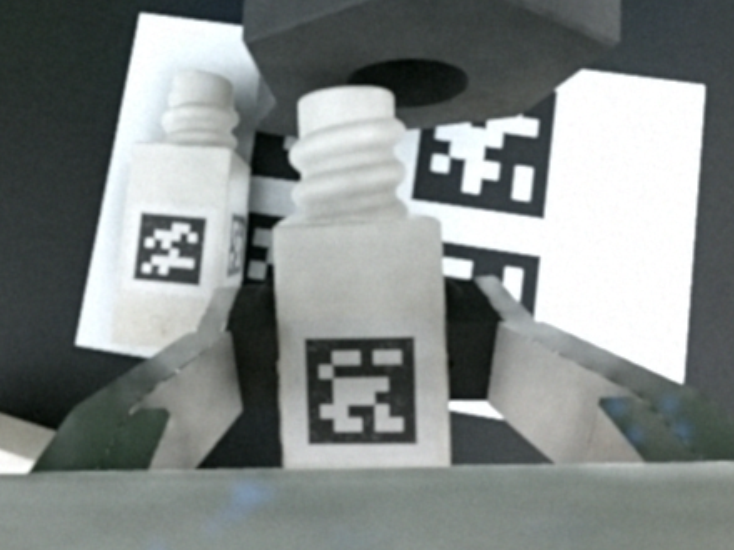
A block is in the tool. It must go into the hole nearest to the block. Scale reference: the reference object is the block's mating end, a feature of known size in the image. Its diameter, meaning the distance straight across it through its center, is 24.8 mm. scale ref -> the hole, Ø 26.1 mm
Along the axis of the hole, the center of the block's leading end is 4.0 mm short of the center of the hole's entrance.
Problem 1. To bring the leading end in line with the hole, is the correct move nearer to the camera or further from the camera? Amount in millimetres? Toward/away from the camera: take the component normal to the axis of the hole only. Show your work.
Leading end at (344, 99), hole at (403, 87)
Gap along the axis ≈ 4.0 mm
Pushed straight in, it lands at (346, 81)
Its miss has a component of 5.9 px nearer to the camera
Scale that way ≈ 1.9 px/mm
Offset = 5.9 / 1.9 = 3.1 mm
Answer: 3.1 mm further

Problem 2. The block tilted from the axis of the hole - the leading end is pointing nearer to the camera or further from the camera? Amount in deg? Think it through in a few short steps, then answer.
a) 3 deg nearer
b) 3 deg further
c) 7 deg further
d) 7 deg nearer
If it were straight, the block would be seen about 69° from end-on
It's seen about 76° from end-on
Its back end leans 76 - 69 = 7° further from the camera, so its leading end points nearer to the camera
Answer: d

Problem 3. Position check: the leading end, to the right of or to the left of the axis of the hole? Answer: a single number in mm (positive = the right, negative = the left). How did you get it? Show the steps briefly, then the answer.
Leading end at (344, 99), hole at (403, 87)
Gap along the axis ≈ 4.0 mm
Pushed straight in, it lands at (346, 81)
Its miss has a component of 58.1 px to the left
Scale that way ≈ 4.7 px/mm
Offset = 58.1 / 4.7 = 12.4 mm
Answer: -12.4

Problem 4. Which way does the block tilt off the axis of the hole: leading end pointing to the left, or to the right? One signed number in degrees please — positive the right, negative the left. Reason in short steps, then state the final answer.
Leading end at (344, 99)
50 mm back along its center line: (354, 329)
If it were straight, that would be at (329, 337)
The difference has a component of 23.1 px to the right
At about 4.78 px/mm, that's 23.1 / 4.78 = 4.8 mm
Its back end leans asin(4.8 / 50) = 6° that way, so its leading end points to the left
Answer: -6
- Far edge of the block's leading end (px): (347, 109)
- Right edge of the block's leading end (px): (392, 94)
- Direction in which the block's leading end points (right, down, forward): [-0.05, -1.00, -0.03]
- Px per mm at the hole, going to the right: 4.7
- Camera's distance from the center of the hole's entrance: 8.9 cm
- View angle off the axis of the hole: 67 deg
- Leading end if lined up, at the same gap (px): (403, 104)
